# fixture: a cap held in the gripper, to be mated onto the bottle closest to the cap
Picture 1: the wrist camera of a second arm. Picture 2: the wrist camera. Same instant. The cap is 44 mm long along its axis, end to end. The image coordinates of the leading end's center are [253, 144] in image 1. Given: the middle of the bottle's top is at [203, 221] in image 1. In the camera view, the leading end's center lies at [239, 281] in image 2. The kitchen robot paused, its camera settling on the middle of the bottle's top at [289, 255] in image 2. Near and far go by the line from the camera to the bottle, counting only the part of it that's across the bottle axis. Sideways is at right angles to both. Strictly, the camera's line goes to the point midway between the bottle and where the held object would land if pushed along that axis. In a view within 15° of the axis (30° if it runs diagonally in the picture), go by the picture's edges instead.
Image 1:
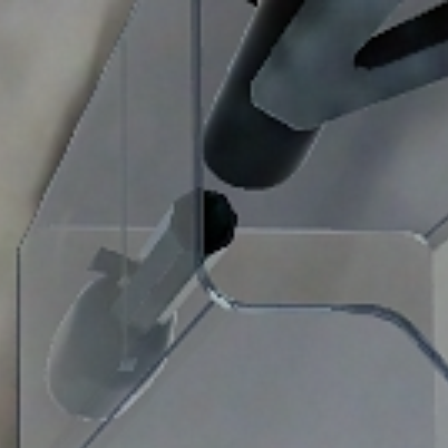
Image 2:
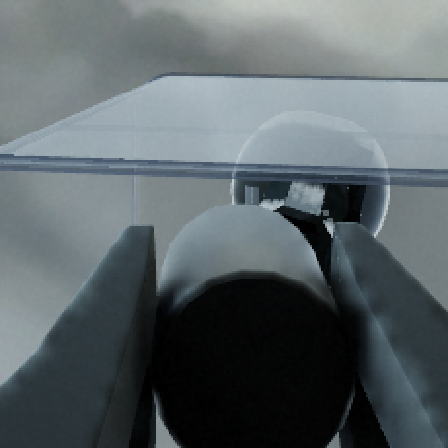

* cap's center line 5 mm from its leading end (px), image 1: [263, 123]
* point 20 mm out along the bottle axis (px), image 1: [246, 165]
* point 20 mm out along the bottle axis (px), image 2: [278, 291]
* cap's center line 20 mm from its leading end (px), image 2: [244, 315]
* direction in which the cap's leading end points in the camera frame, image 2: [0.01, 0.06, 1.00]
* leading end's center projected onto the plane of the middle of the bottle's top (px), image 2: [265, 225]
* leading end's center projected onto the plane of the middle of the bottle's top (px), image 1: [183, 238]

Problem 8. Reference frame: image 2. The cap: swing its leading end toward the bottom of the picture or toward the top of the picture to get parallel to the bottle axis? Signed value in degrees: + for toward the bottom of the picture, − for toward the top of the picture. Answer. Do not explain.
-5

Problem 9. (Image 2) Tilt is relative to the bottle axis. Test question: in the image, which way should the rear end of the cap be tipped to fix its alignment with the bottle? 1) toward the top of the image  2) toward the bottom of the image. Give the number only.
2

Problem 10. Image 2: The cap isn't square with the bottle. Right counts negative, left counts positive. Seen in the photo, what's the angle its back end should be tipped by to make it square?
9°

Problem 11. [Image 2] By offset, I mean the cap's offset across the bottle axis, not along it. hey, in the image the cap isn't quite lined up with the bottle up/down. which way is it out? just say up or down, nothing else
up

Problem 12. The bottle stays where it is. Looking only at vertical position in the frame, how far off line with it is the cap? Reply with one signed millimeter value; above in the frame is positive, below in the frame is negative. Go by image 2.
+4.6 mm

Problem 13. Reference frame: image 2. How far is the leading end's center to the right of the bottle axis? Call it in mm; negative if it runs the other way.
-4.0

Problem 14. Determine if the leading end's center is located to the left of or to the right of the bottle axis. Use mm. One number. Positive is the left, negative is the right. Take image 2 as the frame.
4.0
